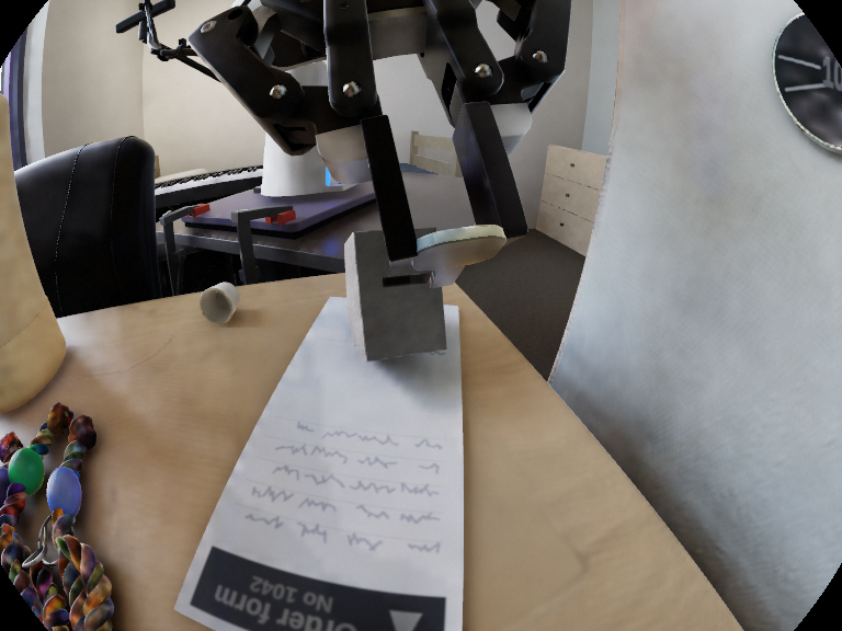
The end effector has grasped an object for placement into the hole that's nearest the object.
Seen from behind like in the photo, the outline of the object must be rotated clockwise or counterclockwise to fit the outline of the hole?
clockwise
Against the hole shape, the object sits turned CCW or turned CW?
CCW
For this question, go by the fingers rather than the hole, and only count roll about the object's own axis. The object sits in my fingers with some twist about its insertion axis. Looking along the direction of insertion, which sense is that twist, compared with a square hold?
Clockwise
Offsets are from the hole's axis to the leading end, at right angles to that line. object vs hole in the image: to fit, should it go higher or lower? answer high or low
high
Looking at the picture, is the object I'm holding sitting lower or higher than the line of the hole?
lower
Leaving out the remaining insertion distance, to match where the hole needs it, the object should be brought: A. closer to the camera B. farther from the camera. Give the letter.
A
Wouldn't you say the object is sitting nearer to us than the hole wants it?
No
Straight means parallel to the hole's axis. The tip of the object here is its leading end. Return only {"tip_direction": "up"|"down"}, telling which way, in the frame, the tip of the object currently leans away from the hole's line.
{"tip_direction": "down"}
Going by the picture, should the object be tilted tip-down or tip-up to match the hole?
tip-up
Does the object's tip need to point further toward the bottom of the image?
No
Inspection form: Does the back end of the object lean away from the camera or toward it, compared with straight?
The back end leans 16° toward the camera.
